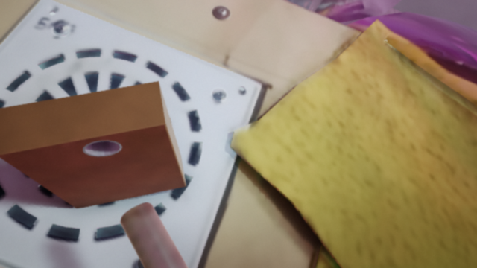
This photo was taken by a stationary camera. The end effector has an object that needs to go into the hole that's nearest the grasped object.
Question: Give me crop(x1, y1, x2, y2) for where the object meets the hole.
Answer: crop(20, 38, 250, 268)
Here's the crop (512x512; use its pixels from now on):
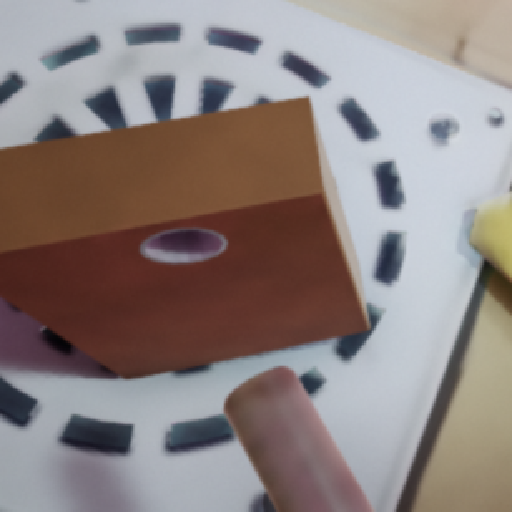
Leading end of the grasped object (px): [256, 385]
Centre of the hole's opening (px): [184, 246]
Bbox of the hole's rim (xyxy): [145, 230, 222, 262]
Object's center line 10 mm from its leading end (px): [289, 445]
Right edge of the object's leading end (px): [291, 366]
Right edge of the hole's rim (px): [222, 243]
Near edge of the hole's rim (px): [181, 230]
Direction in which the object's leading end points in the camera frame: [-0.55, -0.79, 0.28]
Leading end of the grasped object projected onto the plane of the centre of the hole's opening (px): [238, 223]
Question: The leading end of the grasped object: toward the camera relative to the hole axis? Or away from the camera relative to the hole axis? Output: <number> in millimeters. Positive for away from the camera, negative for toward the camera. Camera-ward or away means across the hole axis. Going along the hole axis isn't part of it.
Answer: -7
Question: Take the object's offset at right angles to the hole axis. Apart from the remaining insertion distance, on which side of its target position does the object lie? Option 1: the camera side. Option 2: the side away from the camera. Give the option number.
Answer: 1
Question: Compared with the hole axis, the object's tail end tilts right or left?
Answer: Right
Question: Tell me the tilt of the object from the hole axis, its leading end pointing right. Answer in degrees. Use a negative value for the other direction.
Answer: -21
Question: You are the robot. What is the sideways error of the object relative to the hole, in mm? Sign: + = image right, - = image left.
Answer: +8 mm
